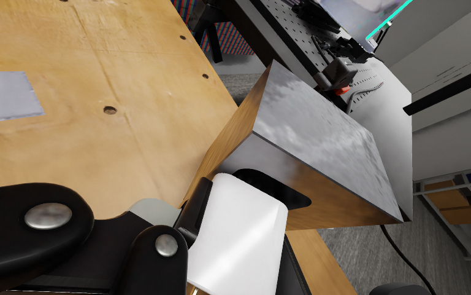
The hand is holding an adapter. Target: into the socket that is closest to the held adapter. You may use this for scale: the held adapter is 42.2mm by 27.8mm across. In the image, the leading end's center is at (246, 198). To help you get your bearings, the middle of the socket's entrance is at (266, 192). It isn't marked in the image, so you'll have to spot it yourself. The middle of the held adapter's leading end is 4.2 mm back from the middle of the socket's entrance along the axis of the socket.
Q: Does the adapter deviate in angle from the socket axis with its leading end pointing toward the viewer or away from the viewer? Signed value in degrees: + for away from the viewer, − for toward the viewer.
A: 7

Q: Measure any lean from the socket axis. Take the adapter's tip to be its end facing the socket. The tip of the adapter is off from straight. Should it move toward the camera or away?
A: toward

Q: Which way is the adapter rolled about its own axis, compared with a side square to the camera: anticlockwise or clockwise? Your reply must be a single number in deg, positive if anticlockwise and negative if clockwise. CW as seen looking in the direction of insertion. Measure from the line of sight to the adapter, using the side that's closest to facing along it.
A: -12

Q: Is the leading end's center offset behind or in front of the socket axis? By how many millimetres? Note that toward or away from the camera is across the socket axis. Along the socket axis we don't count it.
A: behind, 4.2 mm

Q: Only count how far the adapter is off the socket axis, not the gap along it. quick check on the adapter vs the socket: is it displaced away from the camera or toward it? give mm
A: away from the camera, 4.2 mm

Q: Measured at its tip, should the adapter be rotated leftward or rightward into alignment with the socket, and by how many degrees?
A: Leftward, 6°

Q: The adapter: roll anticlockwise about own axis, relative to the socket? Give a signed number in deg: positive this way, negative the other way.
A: 11

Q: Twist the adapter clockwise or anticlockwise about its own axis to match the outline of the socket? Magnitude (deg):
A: clockwise, 11°

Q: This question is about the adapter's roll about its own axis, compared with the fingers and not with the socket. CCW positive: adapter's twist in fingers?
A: +12°

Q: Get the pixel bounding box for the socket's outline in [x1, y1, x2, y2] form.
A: [226, 168, 311, 210]

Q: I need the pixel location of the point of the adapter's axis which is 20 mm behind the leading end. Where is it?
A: (233, 235)

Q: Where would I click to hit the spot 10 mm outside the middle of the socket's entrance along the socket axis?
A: (263, 211)

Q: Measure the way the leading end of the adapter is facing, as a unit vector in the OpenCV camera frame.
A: [0.36, -0.65, 0.66]

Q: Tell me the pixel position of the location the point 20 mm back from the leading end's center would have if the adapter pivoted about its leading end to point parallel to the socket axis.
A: (237, 237)

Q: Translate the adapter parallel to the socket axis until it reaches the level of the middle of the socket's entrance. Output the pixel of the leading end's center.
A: (248, 191)
